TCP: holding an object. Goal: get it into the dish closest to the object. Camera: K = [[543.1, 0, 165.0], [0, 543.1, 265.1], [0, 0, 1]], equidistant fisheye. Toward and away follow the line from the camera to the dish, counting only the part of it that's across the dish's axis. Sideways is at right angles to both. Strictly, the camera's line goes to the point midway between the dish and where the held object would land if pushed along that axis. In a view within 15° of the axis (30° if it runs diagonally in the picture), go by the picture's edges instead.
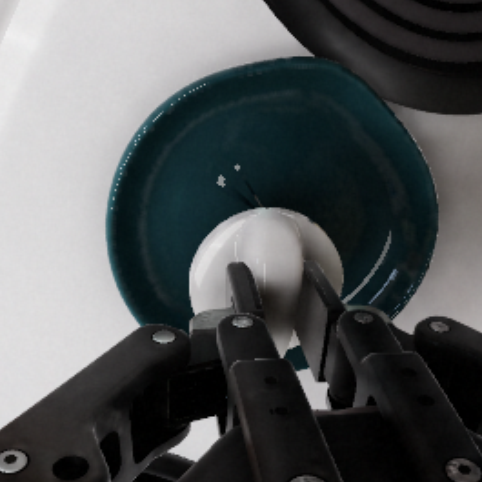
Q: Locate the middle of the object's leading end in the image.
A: [265, 280]

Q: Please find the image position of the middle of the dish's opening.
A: [284, 238]

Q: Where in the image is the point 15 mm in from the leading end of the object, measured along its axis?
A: [273, 301]

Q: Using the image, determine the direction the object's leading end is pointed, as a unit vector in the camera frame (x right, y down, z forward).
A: [-0.01, -0.39, 0.92]

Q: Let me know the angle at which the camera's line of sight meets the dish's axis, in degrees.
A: 26.8

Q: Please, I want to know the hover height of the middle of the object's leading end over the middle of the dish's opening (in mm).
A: 21

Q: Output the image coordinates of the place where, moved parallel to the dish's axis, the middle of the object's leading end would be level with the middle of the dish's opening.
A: [254, 254]

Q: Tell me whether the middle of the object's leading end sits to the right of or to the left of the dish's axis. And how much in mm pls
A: 12 mm left

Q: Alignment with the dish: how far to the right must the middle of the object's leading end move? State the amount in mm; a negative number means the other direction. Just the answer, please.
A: 12

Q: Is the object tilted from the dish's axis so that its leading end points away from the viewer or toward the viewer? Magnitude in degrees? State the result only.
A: 2.9° away
